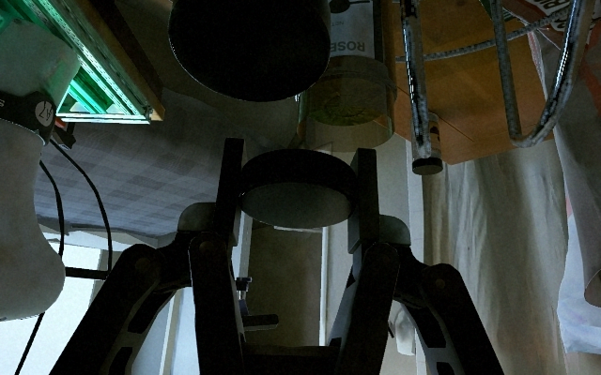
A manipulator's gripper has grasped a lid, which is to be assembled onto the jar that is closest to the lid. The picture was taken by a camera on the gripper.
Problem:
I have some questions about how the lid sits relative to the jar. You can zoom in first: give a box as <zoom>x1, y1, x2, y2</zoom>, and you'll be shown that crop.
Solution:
<zoom>120, 0, 460, 340</zoom>
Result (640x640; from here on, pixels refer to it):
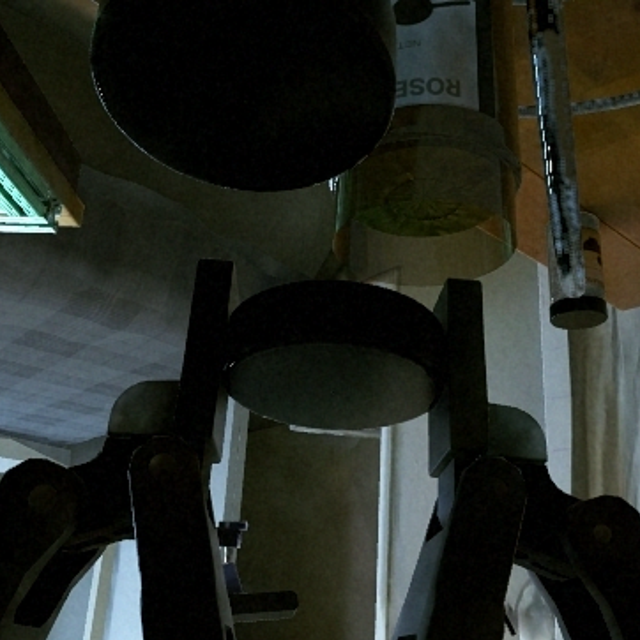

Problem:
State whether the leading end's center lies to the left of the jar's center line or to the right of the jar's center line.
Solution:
Left

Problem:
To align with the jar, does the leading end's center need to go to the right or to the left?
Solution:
Right

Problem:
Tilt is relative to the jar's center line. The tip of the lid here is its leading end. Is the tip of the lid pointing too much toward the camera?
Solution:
No
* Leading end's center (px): (335, 337)
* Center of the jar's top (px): (423, 197)
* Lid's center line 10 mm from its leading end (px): (333, 381)
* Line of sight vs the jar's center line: 58°
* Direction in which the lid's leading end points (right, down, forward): [0.04, -0.89, 0.46]
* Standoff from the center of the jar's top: 34.6 mm
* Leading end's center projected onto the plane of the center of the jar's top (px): (342, 194)
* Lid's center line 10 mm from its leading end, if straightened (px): (333, 383)
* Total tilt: 8°
